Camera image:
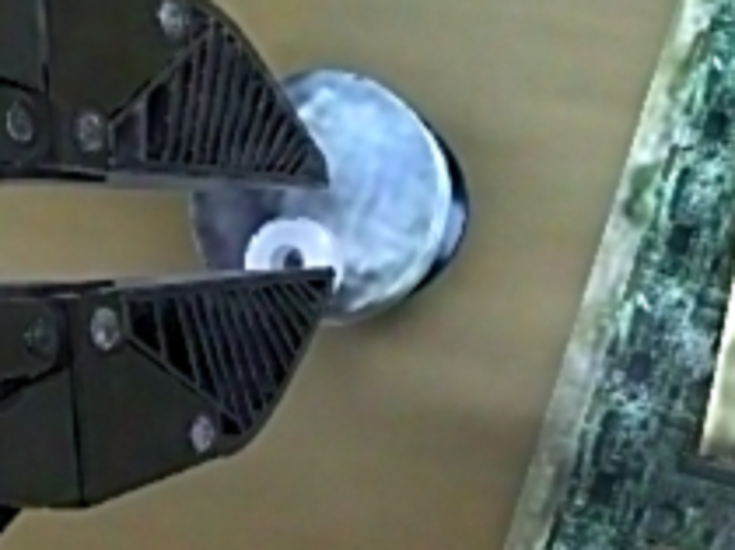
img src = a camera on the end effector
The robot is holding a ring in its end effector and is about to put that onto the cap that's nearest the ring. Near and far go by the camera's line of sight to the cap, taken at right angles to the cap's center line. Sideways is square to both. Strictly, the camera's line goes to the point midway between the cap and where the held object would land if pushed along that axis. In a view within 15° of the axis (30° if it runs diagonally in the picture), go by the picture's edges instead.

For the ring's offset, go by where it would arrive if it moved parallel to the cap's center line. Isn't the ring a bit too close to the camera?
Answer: Yes
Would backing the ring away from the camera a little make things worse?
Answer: No
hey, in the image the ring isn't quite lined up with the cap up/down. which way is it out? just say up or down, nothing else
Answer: down
